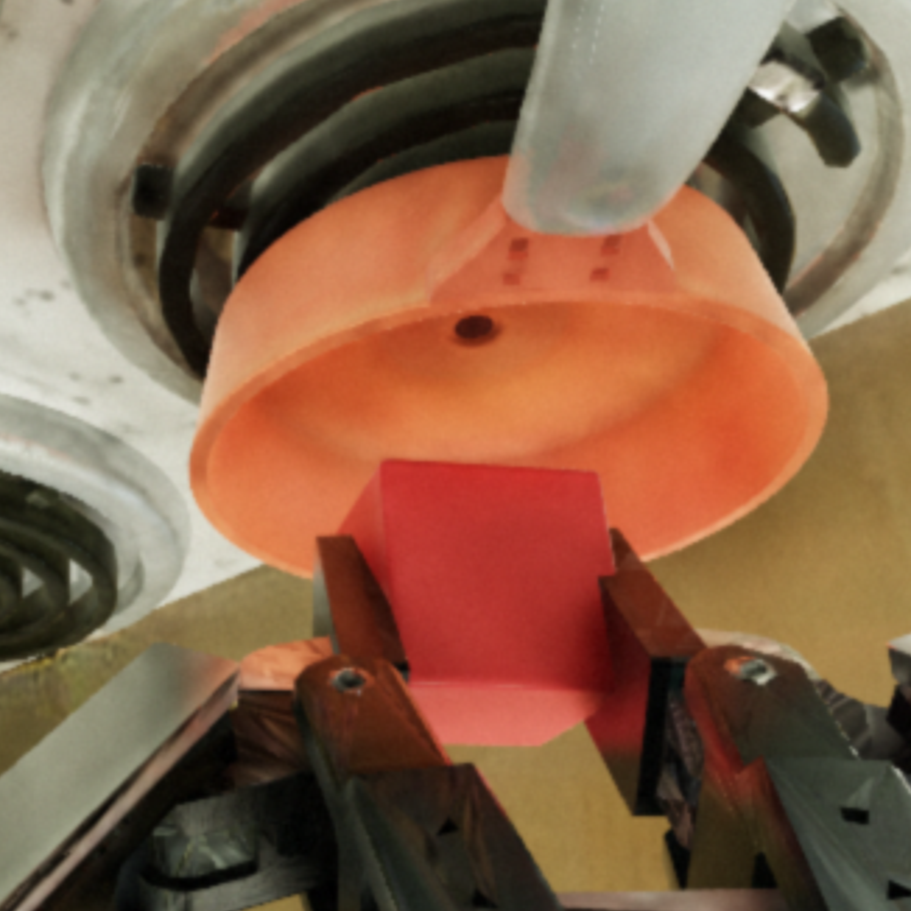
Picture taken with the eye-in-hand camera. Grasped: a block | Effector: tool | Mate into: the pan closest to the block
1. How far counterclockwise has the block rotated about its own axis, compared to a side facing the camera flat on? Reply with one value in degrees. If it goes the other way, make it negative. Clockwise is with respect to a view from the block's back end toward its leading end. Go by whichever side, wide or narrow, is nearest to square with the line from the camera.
-22
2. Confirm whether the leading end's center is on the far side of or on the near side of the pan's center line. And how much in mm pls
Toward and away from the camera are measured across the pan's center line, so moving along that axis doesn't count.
7.1 mm to the near side
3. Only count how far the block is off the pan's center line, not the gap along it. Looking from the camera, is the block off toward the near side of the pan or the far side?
Near side
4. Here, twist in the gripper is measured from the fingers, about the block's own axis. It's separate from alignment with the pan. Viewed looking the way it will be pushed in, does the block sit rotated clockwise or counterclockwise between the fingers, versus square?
clockwise
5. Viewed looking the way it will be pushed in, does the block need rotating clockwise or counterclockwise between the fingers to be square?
counterclockwise
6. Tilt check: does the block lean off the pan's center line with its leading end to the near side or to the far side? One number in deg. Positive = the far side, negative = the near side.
-3
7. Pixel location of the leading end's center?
(454, 507)
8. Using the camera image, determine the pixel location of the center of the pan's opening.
(494, 469)
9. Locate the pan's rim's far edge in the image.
(503, 581)
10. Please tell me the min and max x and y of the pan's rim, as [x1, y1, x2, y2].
[210, 299, 805, 582]
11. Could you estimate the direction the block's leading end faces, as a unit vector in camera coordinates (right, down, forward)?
[-0.01, -0.91, 0.42]
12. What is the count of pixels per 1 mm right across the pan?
7.0
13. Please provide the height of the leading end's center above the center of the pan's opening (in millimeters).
9.0
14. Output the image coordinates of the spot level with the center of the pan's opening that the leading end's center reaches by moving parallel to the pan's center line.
(448, 451)
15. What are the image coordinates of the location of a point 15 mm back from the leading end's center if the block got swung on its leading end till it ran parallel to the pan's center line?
(465, 607)
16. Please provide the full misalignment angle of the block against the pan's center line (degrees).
3
